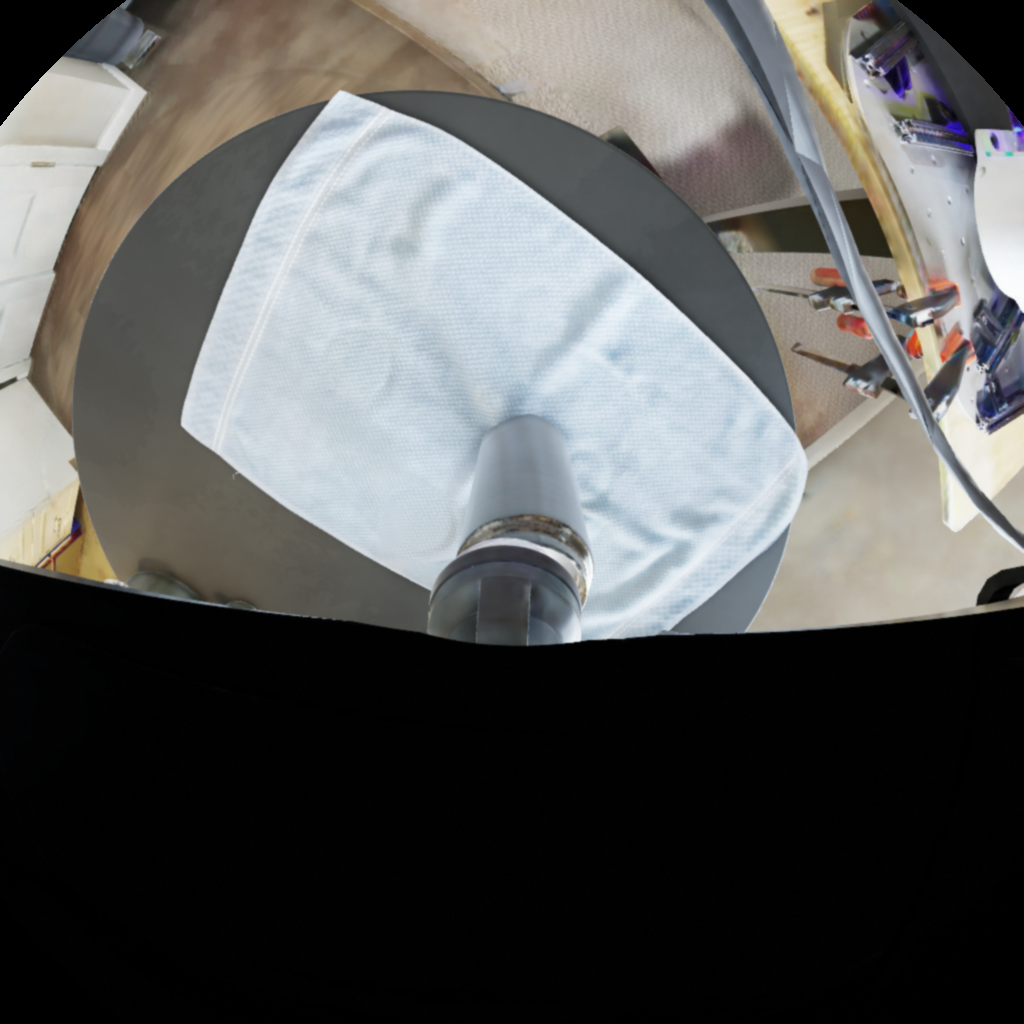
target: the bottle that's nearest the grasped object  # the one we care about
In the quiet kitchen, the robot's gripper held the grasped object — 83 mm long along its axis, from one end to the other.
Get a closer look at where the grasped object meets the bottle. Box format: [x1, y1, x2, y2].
[390, 480, 640, 730]
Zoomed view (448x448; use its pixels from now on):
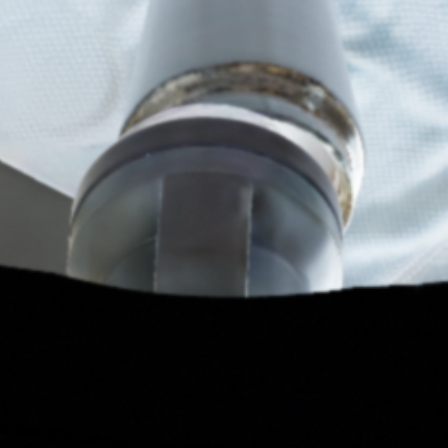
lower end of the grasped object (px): (208, 196)
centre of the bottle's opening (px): (240, 206)
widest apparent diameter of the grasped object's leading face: 215 px
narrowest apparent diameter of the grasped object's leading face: 174 px
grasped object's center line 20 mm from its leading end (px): (206, 236)
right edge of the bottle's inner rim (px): (348, 206)
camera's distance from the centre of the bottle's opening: 25.7 cm
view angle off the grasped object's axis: 36°
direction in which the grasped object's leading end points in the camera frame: [0.02, -0.43, 0.90]
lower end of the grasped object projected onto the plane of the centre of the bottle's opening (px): (208, 187)
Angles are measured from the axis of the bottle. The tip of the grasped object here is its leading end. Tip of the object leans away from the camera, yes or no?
Yes
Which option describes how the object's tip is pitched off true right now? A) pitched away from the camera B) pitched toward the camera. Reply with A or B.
A
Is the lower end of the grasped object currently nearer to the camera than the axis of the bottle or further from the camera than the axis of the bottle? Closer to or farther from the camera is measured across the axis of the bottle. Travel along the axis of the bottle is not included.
nearer
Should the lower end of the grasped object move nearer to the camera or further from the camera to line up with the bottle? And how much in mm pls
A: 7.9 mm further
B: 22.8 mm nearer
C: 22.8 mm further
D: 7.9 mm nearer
A
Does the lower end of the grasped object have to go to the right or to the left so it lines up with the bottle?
right
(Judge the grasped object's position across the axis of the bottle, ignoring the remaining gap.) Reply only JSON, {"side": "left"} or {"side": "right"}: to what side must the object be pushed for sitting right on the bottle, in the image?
{"side": "right"}
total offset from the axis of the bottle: 13.1 mm
